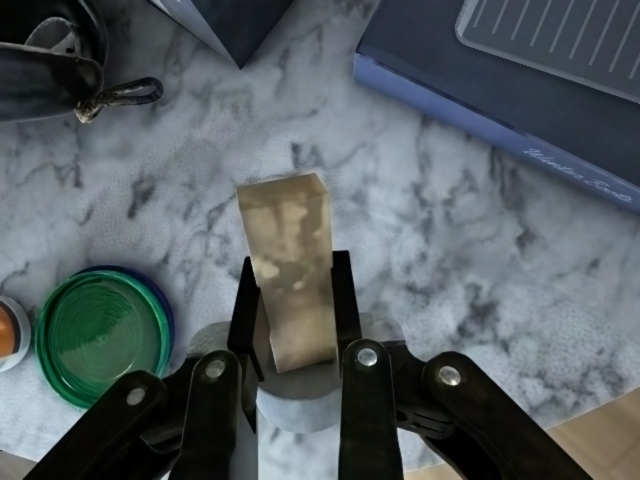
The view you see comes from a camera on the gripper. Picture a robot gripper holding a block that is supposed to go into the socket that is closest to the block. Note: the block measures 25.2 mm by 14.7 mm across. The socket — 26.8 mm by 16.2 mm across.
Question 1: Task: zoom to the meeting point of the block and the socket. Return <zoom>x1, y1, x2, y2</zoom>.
<zoom>90, 90, 450, 450</zoom>
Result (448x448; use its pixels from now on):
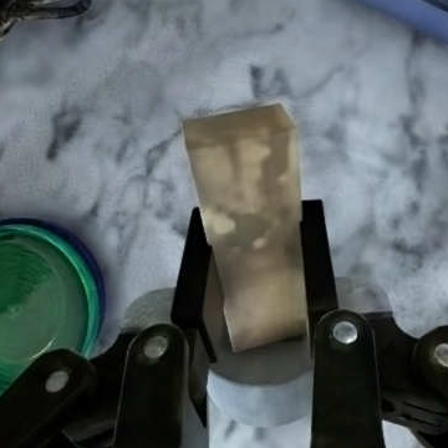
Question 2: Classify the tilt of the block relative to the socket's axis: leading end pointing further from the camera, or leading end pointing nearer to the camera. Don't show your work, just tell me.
Further
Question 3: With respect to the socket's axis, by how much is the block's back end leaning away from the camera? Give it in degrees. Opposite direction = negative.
-5
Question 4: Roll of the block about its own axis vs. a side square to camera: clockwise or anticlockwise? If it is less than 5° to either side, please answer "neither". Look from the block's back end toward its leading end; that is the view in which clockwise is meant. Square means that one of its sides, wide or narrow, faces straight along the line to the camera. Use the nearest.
Anticlockwise
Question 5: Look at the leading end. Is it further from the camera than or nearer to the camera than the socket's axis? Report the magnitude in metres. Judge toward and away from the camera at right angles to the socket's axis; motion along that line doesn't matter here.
Nearer, 0.0029 m
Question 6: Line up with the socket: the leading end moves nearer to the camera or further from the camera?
Further
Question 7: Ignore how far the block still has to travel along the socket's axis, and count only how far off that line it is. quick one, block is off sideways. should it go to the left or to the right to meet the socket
to the left
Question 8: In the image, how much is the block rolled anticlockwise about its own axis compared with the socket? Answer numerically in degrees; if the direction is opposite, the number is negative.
19
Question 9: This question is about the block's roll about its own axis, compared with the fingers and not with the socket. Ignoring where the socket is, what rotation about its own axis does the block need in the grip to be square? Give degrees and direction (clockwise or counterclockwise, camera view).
14° clockwise
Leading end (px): (267, 324)
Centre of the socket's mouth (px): (264, 322)
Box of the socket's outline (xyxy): [222, 303, 304, 342]
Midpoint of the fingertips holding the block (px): (260, 226)
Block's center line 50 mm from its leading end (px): (249, 208)
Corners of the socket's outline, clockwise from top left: (230, 305), (304, 303), (303, 341), (222, 342)
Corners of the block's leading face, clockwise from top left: (226, 317), (297, 298), (309, 332), (234, 353)
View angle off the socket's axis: 43°
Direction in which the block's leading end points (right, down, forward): [0.07, 0.81, 0.59]
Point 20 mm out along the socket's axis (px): (257, 278)
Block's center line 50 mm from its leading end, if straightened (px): (246, 199)
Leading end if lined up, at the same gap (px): (264, 318)
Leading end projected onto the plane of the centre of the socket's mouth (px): (267, 328)
